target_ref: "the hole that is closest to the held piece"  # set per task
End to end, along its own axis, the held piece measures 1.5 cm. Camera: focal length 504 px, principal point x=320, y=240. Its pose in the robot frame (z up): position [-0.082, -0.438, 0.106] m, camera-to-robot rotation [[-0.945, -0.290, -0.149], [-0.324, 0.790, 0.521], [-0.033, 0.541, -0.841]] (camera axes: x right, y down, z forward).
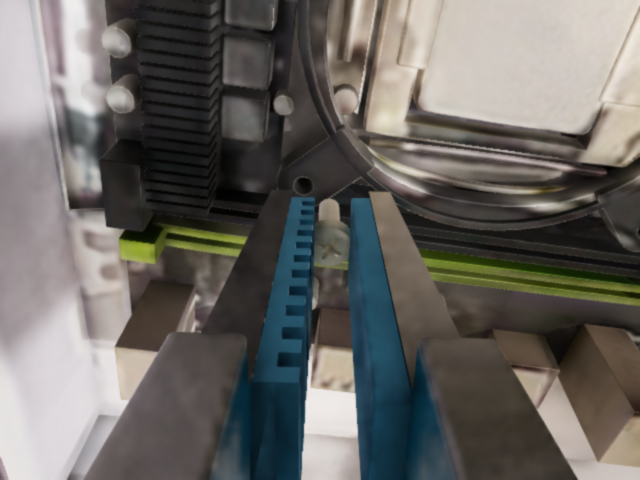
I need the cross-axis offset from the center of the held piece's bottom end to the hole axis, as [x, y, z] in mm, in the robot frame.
[4.9, 4.0, 0.0]
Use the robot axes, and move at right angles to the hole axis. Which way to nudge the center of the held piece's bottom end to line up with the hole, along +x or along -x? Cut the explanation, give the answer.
+x
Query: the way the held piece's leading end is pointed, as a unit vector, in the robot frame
[0.01, 0.02, -1.00]
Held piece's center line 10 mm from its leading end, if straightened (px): x=328, y=233
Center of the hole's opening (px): x=303, y=186
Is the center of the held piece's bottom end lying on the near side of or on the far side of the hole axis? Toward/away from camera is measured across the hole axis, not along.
Near side
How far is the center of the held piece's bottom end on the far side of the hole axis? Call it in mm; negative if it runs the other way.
-2.7
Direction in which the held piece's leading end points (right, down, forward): [0.01, -0.53, 0.85]
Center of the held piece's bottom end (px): x=329, y=206
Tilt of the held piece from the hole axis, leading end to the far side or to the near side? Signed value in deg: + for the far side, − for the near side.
1
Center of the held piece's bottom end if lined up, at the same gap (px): x=299, y=216
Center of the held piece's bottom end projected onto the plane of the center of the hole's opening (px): x=330, y=177
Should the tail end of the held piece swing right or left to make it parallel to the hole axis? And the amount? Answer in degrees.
Left, 1 deg
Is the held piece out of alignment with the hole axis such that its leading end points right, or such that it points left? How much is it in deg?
Left, 1 deg
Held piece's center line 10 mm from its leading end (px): x=329, y=232
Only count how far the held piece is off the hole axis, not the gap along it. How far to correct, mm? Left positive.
5.7 mm
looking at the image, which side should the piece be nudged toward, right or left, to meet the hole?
left
